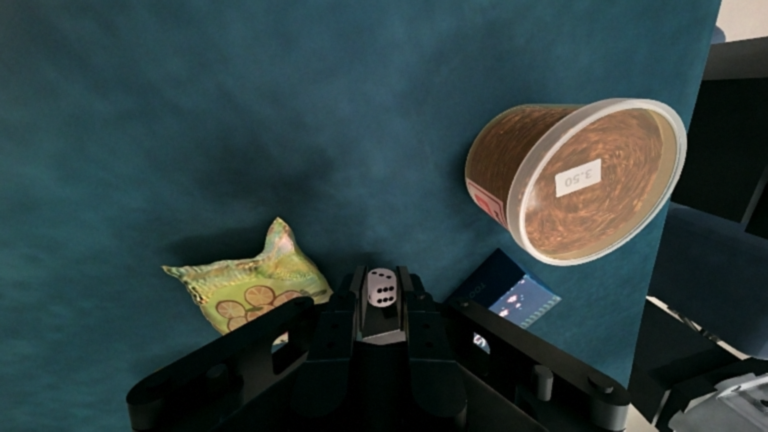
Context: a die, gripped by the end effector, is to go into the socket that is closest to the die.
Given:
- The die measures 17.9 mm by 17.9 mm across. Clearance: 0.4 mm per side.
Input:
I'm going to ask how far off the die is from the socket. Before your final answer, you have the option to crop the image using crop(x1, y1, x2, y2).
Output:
crop(320, 250, 440, 370)
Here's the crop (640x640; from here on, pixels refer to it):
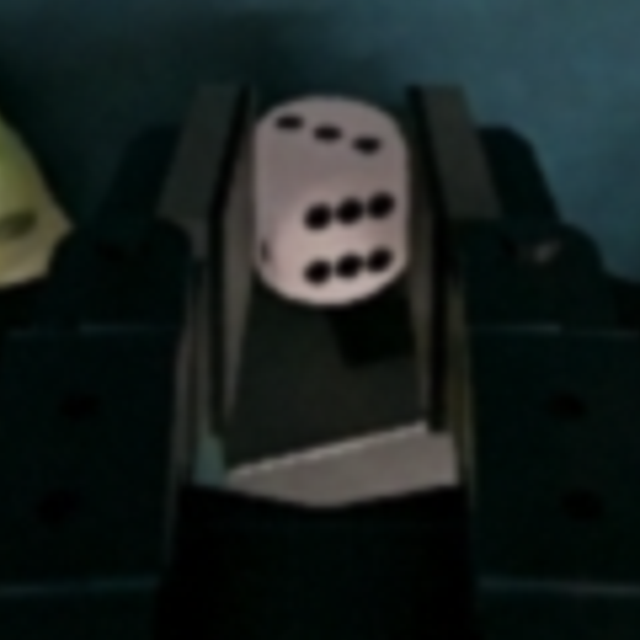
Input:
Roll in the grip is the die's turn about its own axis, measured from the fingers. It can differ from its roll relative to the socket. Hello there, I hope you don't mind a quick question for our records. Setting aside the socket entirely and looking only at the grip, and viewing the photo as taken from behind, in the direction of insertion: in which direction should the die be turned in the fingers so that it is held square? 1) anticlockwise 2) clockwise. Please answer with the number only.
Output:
2
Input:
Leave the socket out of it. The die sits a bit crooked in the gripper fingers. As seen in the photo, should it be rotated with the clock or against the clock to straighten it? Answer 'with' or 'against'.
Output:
with
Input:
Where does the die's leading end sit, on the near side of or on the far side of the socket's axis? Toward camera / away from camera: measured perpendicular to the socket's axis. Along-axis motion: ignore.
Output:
Near side
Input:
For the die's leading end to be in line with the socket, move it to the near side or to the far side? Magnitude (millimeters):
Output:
3.8 mm to the far side
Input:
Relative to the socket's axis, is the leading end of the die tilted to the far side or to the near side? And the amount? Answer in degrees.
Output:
8.7 degrees to the near side
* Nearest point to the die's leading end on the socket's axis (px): [396, 237]
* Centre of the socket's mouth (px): [394, 297]
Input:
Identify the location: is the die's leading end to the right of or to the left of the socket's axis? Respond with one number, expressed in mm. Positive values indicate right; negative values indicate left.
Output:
-8.8
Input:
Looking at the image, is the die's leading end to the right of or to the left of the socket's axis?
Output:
Left
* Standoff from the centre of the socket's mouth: 10.4 mm
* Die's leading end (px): [326, 258]
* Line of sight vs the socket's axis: 43.2 degrees
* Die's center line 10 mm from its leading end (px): [327, 189]
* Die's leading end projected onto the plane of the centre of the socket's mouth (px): [326, 318]
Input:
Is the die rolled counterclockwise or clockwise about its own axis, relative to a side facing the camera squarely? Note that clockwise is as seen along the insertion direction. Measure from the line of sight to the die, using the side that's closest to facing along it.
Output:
Counterclockwise
